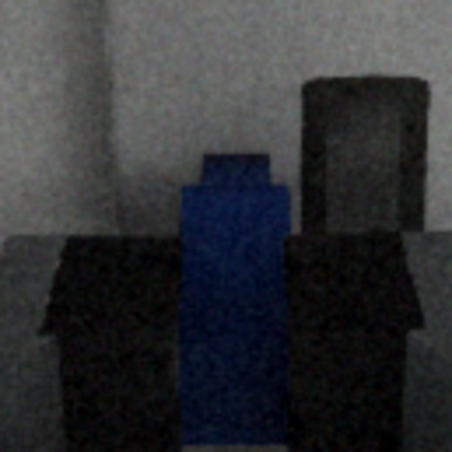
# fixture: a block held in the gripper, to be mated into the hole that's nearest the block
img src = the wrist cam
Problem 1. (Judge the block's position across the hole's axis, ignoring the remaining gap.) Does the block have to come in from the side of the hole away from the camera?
Yes

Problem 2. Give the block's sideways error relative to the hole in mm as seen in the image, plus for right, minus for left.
-13 mm

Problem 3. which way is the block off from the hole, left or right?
left

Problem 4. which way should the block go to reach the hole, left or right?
right
